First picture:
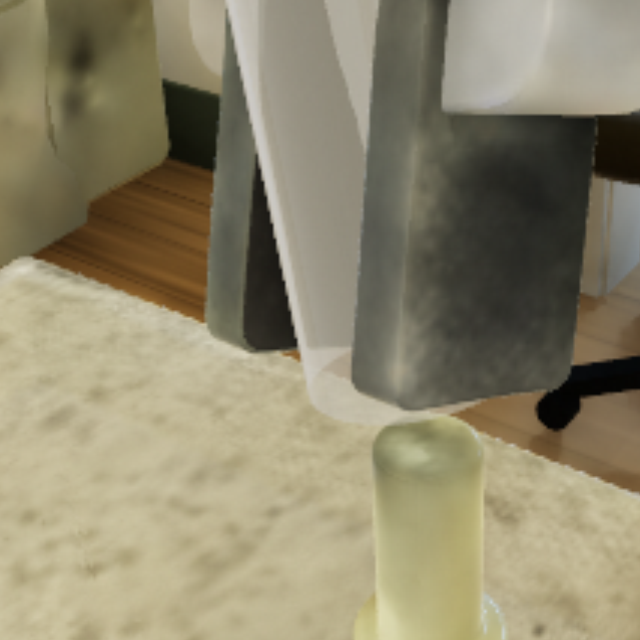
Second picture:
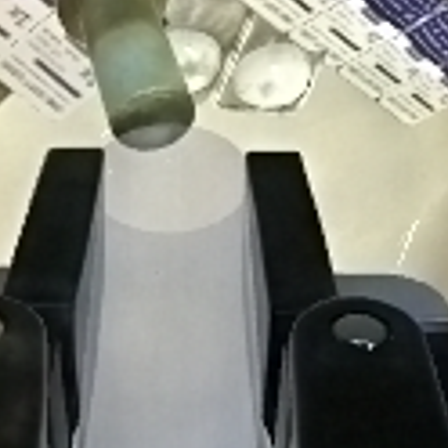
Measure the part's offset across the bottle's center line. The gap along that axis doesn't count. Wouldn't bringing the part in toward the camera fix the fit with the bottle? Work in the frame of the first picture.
No
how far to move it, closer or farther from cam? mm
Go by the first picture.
farther, 1 mm
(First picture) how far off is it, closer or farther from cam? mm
closer, 1 mm
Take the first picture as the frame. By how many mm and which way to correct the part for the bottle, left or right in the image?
2 mm right
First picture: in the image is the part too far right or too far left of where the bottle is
too far left
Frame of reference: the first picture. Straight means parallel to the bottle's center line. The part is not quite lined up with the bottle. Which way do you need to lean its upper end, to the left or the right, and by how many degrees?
To the right, 8°
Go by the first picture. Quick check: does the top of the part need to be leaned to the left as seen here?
No.
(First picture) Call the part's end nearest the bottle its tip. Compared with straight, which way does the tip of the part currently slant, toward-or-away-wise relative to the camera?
Toward the camera
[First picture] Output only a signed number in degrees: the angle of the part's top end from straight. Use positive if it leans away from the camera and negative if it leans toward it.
10
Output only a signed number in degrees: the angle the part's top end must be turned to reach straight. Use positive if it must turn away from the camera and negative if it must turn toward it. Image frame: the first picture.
-10
